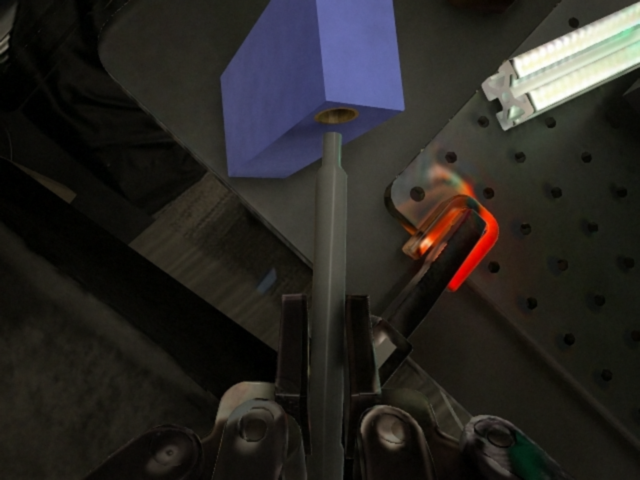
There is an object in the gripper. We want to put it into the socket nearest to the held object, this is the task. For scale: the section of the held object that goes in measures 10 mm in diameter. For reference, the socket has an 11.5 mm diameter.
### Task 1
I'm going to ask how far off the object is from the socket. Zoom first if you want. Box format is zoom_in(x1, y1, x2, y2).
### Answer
zoom_in(280, 60, 430, 210)
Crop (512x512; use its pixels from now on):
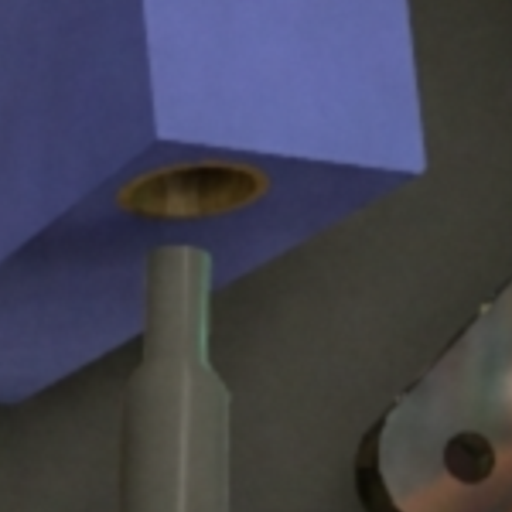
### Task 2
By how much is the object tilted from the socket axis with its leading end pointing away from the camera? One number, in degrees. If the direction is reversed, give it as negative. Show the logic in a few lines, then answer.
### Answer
If it were straight, the object would be seen about 72° from end-on
It's seen about 70° from end-on
Its tail end leans 72 - 70 = 2° closer to the camera, so its leading end points farther from the camera
Answer: 2
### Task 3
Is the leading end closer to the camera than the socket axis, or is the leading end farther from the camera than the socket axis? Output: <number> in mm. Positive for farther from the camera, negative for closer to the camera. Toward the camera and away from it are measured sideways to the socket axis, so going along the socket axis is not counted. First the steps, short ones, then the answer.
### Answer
Leading end at (178, 256), socket at (193, 191)
Gap along the axis ≈ 4.6 mm
Pushed straight in, it lands at (173, 208)
Its miss has a component of 14.6 px farther from the camera
Scale that way ≈ 3.8 px/mm
Offset = 14.6 / 3.8 = 3.8 mm
Answer: 3.8
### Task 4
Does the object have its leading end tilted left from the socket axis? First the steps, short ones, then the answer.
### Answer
Leading end at (178, 256)
10 mm back along its center line: (175, 361)
If it were straight, that would be at (188, 361)
The difference has a component of 12.7 px left
At about 10.81 px/mm, that's 12.7 / 10.81 = 1.2 mm
Its tail end leans asin(1.2 / 10) = 7° that way, so its leading end points right
Answer: No
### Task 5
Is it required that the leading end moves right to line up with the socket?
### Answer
Yes
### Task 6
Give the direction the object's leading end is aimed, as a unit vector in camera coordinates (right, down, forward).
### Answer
[0.03, -0.99, 0.10]
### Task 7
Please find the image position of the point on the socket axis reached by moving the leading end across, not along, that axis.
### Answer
(198, 241)
